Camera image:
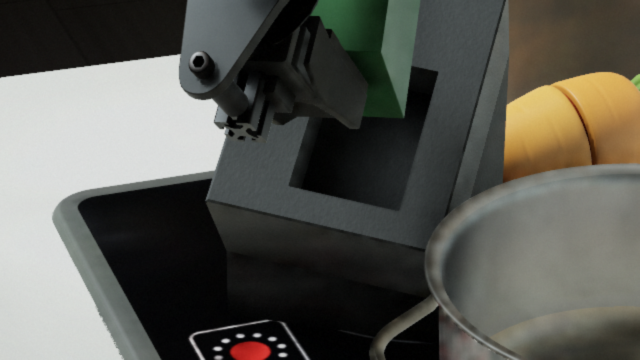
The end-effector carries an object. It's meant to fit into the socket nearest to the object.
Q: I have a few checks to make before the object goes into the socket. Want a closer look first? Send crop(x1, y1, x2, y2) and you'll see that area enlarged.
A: crop(250, 0, 560, 310)
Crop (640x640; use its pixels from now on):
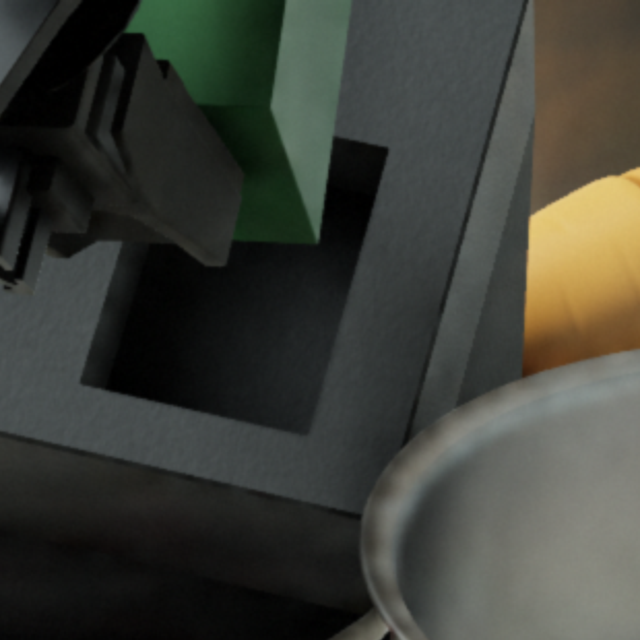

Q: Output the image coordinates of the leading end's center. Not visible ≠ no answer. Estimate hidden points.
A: [235, 106]

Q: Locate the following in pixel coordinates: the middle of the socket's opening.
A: [235, 265]

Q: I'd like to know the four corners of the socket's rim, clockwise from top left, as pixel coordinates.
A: [165, 100], [389, 148], [308, 436], [78, 384]

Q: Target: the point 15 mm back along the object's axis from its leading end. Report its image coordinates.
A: [214, 50]

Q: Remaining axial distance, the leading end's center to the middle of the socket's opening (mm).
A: 25.3 mm

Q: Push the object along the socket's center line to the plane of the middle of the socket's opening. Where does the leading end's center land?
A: [249, 189]

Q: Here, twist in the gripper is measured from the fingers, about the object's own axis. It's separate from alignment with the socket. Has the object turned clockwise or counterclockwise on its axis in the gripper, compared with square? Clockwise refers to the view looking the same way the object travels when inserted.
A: Counterclockwise

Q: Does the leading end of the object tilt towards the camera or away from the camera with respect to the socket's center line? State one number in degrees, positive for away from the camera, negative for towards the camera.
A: -2.5

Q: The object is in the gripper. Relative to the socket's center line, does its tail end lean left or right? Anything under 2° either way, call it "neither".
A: Left

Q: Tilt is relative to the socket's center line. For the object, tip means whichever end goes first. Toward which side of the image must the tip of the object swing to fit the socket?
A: Left

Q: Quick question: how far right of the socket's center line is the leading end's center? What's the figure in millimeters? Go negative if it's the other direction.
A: 3.7

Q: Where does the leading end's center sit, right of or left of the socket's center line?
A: Right

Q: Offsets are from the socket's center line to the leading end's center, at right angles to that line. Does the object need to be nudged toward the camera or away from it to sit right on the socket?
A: Toward it

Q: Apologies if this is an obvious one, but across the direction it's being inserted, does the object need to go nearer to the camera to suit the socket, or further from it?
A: nearer

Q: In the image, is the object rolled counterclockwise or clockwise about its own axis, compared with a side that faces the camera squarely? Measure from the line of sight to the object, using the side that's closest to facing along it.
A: Clockwise

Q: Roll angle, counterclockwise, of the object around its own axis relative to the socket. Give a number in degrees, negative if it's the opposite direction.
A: 7.8

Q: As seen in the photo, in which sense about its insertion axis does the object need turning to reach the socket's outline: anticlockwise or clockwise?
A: clockwise
